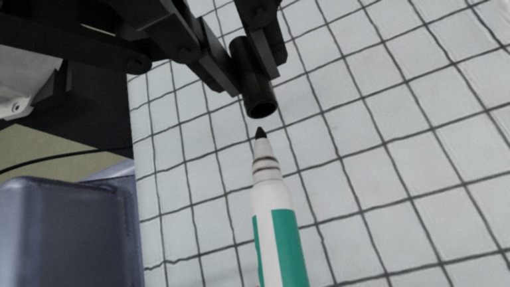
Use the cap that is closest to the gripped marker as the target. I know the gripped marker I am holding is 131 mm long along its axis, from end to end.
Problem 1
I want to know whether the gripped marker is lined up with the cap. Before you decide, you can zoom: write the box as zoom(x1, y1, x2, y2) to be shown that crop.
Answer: zoom(200, 80, 300, 180)
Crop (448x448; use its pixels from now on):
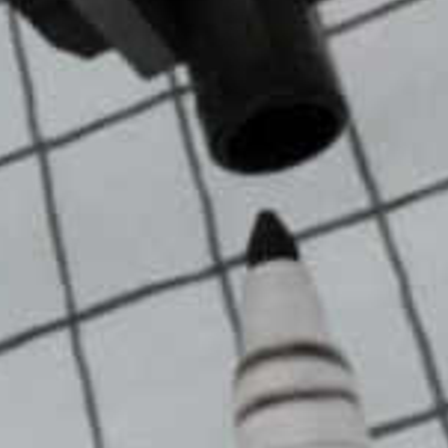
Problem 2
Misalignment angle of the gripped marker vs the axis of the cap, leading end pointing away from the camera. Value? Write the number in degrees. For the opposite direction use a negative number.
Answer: +10
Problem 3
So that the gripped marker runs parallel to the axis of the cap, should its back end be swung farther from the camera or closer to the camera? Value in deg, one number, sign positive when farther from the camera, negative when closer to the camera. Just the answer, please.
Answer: +10
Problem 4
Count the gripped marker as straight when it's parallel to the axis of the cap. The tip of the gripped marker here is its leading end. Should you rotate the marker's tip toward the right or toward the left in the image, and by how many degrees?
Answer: Toward the left, 7°
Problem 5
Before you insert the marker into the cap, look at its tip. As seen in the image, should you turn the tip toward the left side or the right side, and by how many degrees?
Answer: The left side, 7 degrees
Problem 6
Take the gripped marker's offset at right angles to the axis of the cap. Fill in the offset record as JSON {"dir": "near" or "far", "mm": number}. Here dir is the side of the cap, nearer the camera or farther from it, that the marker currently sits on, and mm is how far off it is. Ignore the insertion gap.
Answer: {"dir": "near", "mm": 3.7}
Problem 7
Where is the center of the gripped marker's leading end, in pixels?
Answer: (265, 212)
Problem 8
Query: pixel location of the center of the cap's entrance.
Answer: (281, 137)
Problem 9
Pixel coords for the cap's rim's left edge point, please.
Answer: (225, 156)
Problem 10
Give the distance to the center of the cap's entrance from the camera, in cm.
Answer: 12.3 cm
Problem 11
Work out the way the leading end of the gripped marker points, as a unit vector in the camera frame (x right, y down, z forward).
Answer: [-0.12, -0.84, 0.53]
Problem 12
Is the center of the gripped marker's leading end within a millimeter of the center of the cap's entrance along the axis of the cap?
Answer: no
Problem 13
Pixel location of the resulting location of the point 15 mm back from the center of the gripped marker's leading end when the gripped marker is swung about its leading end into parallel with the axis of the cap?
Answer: (308, 344)
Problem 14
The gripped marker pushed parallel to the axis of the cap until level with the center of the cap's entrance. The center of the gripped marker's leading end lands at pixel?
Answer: (239, 133)
